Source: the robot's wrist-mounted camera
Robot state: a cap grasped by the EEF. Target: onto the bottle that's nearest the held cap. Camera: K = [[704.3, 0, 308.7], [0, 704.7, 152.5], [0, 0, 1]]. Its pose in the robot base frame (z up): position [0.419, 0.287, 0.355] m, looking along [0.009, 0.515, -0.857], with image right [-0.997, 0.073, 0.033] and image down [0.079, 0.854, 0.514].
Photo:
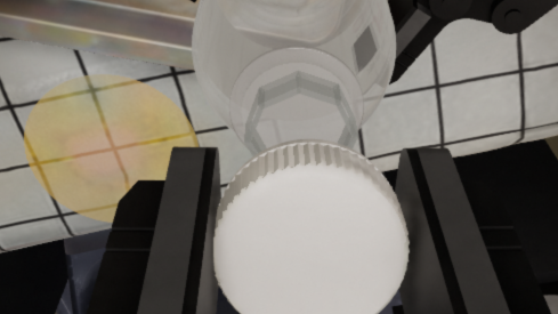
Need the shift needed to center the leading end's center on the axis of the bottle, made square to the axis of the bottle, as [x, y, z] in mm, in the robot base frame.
[0.5, 6.5, 0.0]
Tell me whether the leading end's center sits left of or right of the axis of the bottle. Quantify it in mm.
Right, 0.3 mm
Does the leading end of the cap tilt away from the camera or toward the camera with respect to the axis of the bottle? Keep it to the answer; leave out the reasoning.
Away
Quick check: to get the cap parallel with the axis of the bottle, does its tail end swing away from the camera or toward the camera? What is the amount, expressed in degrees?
Away, 11°
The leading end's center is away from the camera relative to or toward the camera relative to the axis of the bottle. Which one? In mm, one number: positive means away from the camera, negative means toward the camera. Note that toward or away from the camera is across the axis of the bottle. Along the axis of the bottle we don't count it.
-6.5
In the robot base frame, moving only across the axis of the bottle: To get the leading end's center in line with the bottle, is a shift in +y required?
Yes
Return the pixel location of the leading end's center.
(307, 222)
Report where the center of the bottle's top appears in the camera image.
(301, 138)
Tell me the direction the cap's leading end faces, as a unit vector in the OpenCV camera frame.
[-0.05, -0.35, 0.94]
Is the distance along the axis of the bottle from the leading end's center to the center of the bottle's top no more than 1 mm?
No
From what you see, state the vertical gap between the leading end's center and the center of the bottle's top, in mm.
39.1 mm
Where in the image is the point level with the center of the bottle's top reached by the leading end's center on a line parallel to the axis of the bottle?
(302, 111)
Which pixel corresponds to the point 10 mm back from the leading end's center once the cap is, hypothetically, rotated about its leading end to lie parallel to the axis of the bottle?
(310, 262)
